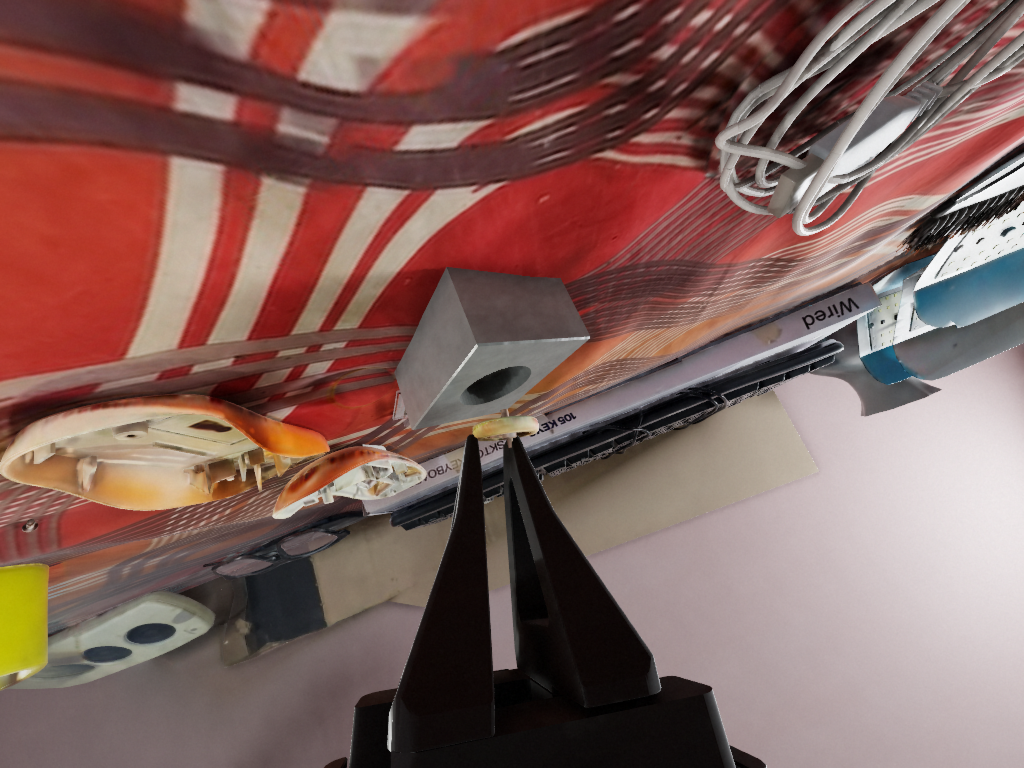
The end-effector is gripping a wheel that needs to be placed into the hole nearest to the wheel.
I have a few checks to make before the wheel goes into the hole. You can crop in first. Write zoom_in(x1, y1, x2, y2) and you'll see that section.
zoom_in(430, 360, 560, 490)
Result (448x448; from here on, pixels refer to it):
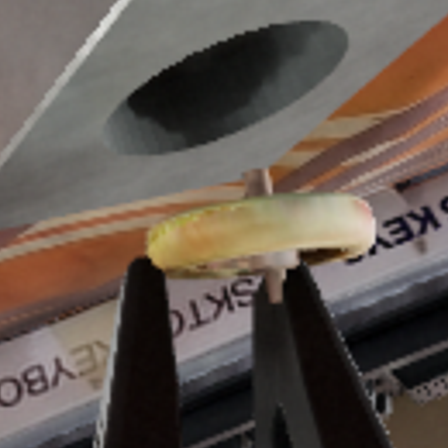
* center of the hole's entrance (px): [226, 93]
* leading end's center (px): [255, 171]
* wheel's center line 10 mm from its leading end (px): [266, 264]
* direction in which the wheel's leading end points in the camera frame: [-0.12, -0.96, 0.24]
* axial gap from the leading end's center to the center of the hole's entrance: 7 mm
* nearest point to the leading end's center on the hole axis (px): [249, 150]
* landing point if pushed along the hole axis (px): [234, 117]

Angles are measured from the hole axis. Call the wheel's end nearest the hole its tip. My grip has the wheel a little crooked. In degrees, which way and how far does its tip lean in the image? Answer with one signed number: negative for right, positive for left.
-15°

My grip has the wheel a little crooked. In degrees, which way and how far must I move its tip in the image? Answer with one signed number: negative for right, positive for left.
15°

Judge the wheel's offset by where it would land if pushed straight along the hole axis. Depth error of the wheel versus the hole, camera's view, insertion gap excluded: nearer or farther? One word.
farther

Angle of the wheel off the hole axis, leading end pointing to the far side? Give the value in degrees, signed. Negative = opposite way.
-4

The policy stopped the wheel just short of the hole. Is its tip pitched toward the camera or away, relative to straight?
Its tip is pitched toward the camera.
